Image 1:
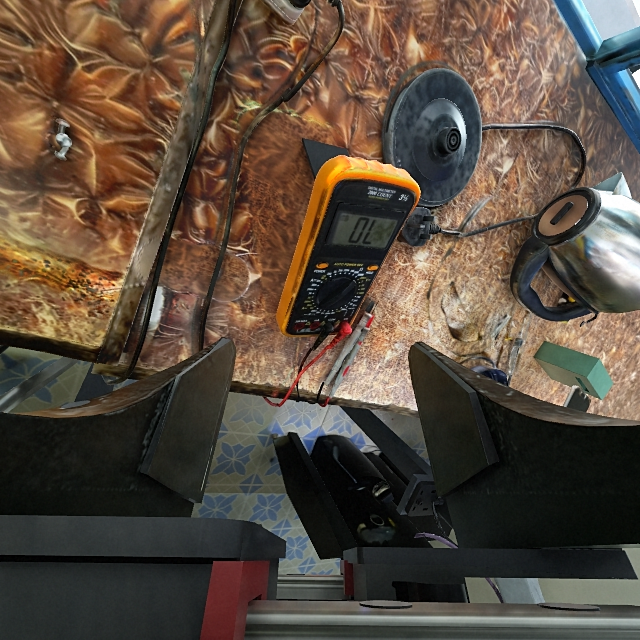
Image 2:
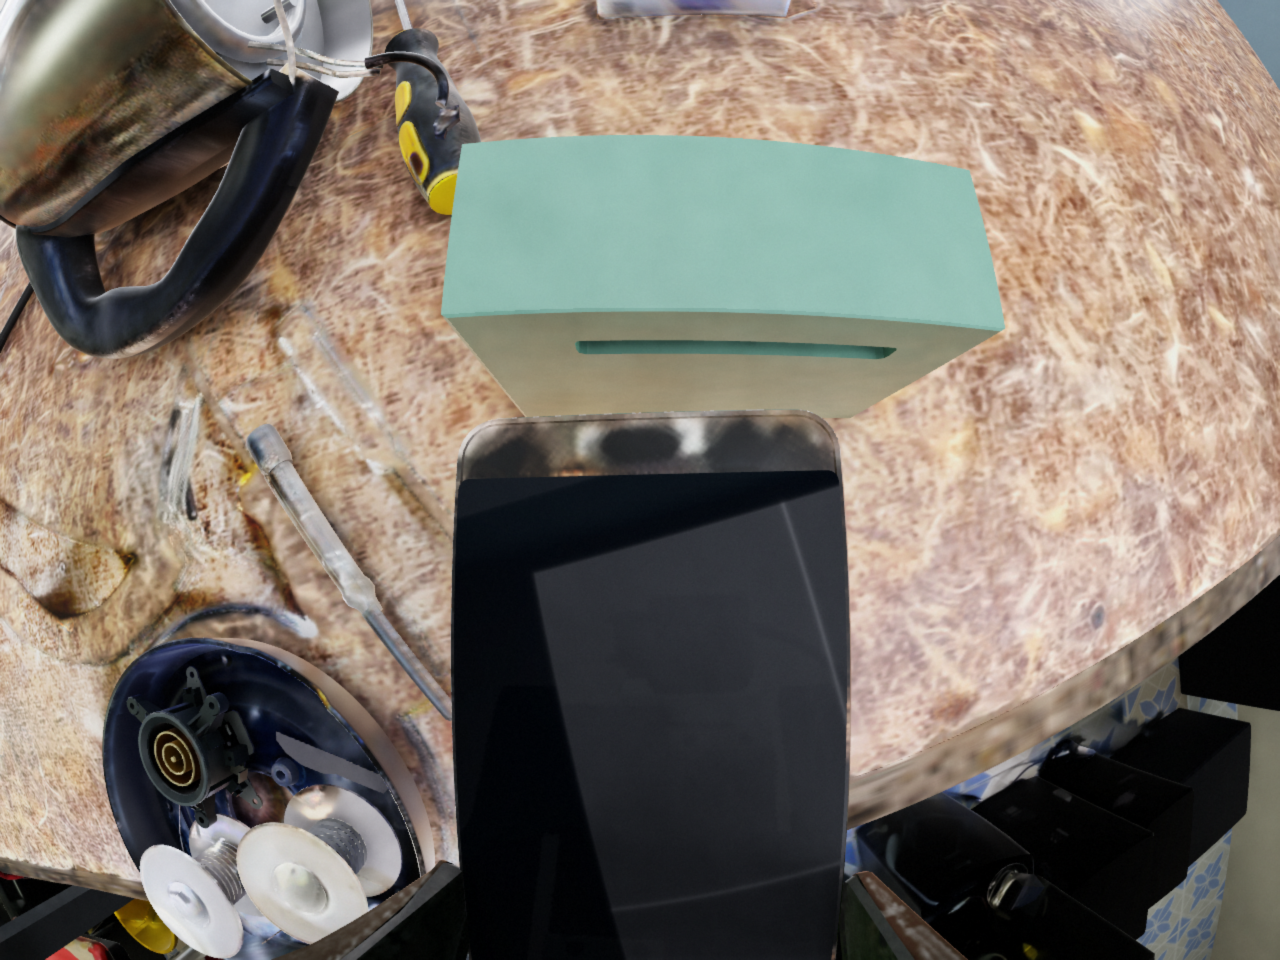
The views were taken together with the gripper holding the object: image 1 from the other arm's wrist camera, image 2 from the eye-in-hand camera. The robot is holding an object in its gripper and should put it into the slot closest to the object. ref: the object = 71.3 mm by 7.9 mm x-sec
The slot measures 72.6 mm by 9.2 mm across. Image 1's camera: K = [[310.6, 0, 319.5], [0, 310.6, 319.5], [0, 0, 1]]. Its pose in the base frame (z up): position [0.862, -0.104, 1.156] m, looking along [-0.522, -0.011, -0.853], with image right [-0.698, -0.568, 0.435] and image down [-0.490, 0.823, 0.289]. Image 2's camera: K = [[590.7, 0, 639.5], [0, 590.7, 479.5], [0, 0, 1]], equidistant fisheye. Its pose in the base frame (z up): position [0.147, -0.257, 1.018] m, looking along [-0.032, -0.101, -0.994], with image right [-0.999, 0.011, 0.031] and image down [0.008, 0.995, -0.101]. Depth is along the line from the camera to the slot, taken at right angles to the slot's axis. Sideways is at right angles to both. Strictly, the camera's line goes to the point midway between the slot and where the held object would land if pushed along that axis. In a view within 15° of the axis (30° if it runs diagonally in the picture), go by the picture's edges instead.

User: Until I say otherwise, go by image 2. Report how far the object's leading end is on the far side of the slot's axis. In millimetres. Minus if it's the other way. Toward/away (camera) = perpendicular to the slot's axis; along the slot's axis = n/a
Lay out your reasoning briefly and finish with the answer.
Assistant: Image 2: leading end at x=645, y=416, slot at x=741, y=348
Image 1: leading end at x=582, y=392, slot at x=582, y=384
Let g be the gap along the axis, d the offset away from image 2's camera, and s the offset to the right in image 2
s ≈ -19.9 mm
In image 2 it looks 11.8 mm out along the axis: 0.95 g + 0.31 d + 0.02 s = 11.8
In image 1 it looks 6.4 mm across the axis (right is positive): -0.89 d + 0.45 s = 6.4
Solving: g = 18.5 mm, d = -17.3 mm
So: -17.3

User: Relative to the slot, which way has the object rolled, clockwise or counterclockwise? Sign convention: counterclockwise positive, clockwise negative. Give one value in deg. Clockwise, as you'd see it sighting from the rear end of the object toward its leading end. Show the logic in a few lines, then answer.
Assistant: Across its leading end, its midline runs from x=481, y=423 to x=815, y=413
Matched to the slot, that would run from x=476, y=418 to x=811, y=418
So it's rolled about 6° counterclockwise
So: +6

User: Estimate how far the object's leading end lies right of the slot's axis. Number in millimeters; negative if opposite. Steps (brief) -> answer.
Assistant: Leading end at x=645, y=416, slot at x=741, y=348
Gap along the axis ≈ 18.7 mm
Pushed straight in, it lands at x=644, y=323
Its miss has a component of 96.1 px left
Scale that way ≈ 4.84 px/mm
Offset = 96.1 / 4.84 = 19.9 mm
So: -19.9

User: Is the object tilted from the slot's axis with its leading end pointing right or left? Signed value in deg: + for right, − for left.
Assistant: 0

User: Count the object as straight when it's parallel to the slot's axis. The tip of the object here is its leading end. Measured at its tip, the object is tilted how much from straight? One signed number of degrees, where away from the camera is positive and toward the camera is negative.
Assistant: +7°

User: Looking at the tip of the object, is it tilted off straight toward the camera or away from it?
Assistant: Away
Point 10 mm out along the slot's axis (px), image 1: x=579, y=389
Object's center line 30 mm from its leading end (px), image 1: x=575, y=406
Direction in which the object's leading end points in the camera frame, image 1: [0.52, -0.85, 0.11]
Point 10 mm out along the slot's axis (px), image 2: x=743, y=391
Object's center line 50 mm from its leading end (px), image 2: x=647, y=691
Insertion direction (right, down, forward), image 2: [-0.01, -0.99, 0.10]
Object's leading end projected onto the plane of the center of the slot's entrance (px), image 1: x=588, y=384
